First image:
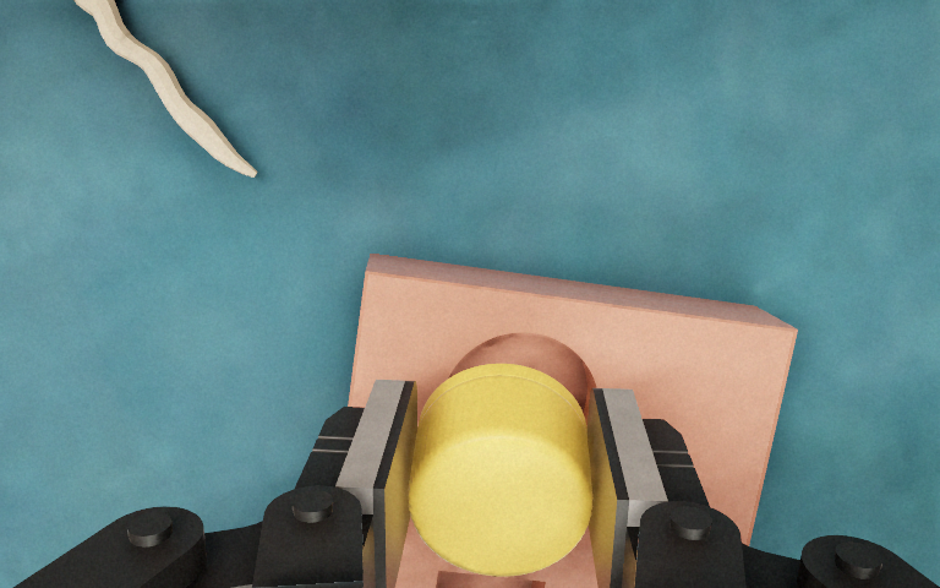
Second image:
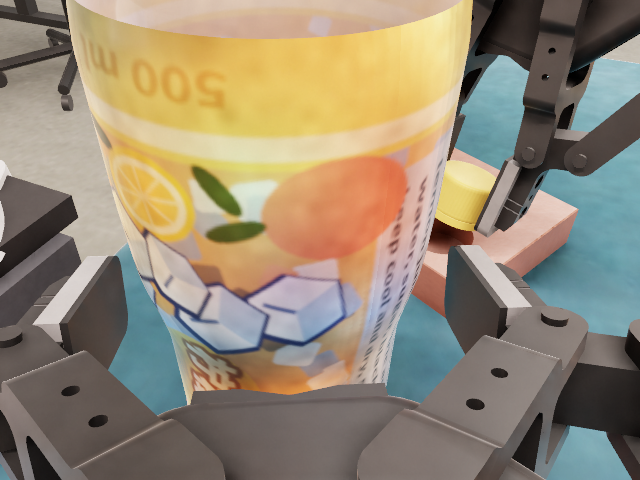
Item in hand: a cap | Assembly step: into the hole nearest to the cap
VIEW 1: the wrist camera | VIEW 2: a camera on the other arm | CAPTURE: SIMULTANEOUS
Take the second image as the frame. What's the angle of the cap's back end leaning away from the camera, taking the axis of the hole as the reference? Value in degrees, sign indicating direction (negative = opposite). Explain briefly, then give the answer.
Leading end at [455, 212]
20 mm back along its center line: [472, 175]
If it were straight, that would be at [462, 176]
The difference has a component of 4.2 px away from the camera
At about 1.18 px/mm, that's 4.2 / 1.18 = 3.6 mm
Its back end leans asin(3.6 / 20) = 10° that way, so its leading end points toward the camera
=> 10

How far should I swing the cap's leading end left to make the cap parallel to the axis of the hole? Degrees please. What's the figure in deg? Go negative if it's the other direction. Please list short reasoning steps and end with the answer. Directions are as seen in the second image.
Leading end at [455, 212]
20 mm back along its center line: [472, 175]
If it were straight, that would be at [462, 176]
The difference has a component of 9.5 px right
At about 2.28 px/mm, that's 9.5 / 2.28 = 4.2 mm
Its back end leans asin(4.2 / 20) = 12° that way, so its leading end points left
=> -12

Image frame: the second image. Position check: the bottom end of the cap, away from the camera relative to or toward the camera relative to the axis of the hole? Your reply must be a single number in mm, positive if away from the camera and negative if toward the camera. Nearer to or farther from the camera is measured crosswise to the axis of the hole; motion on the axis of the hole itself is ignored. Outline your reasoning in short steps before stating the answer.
The second image: leading end at [455, 212], hole at [441, 233]
The first image: leading end at [502, 437], hole at [520, 410]
Let g be the gap along the axis, d the offset away from the second image's camera, and s the offset to the right in the second image
s ≈ 4.6 mm
In the second image it looks 10.8 mm out along the axis: 0.79 g + 0.61 d - 0.01 s = 10.8
In the first image it looks 3.3 mm out along the axis: 0.35 g + 0.94 d + 0.06 s = 3.3
Solving: g = 15.8 mm, d = -2.7 mm
=> -2.7
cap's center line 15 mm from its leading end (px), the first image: [500, 489]
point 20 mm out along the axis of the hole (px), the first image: [534, 447]
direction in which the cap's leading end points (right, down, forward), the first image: [0.05, -0.43, 0.90]
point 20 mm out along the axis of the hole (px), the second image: [447, 200]
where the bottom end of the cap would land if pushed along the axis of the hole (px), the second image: [449, 238]
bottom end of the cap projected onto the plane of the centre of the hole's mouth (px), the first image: [494, 408]

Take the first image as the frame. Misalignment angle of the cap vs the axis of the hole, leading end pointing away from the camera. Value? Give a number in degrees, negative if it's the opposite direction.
-12

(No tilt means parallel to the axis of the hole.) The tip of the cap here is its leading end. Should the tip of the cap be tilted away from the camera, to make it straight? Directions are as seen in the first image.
Yes
